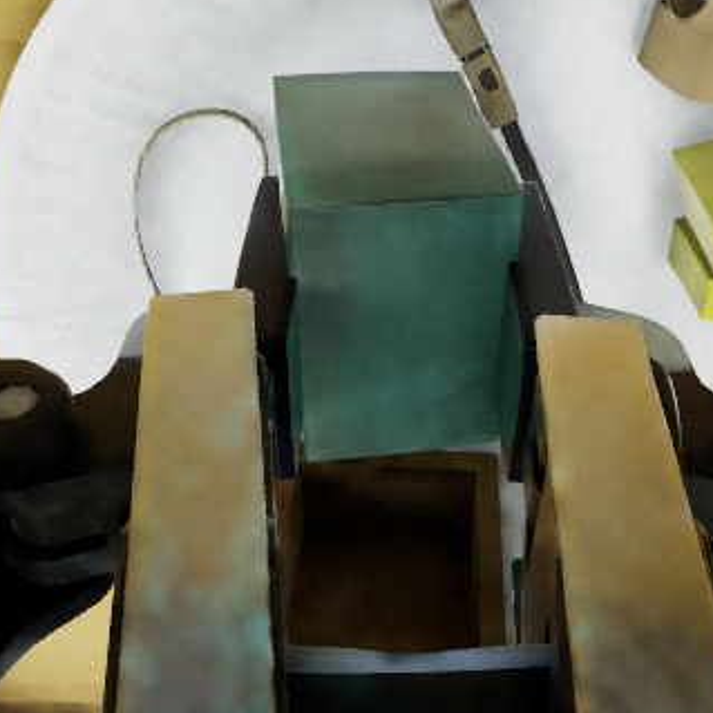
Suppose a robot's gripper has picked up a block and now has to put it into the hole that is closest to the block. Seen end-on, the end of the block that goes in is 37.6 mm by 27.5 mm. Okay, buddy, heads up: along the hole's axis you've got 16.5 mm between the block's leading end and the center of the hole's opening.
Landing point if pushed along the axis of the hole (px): (383, 452)
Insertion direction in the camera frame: [-0.02, 0.90, 0.44]
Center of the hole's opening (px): (379, 556)

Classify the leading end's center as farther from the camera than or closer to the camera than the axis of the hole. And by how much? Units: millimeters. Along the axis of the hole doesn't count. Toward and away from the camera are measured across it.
Farther, 22.4 mm

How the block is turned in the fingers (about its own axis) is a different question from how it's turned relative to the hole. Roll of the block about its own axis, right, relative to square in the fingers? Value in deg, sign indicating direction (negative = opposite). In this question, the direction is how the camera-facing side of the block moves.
+8
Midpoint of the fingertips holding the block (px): (398, 239)
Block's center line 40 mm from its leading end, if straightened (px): (384, 119)

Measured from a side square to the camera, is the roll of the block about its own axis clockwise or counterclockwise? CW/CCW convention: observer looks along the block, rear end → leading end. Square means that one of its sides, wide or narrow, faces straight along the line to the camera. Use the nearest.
Counterclockwise

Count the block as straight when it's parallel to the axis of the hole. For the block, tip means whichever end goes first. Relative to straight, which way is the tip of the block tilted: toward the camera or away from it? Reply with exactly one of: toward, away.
away

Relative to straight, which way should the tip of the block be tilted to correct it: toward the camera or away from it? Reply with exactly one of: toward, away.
toward
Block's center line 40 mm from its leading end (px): (385, 127)
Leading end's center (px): (383, 370)

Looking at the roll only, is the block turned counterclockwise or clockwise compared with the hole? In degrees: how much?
Counterclockwise, 12°

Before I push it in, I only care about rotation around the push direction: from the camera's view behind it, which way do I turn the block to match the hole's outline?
Clockwise
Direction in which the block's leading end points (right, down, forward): [-0.02, 0.87, 0.49]
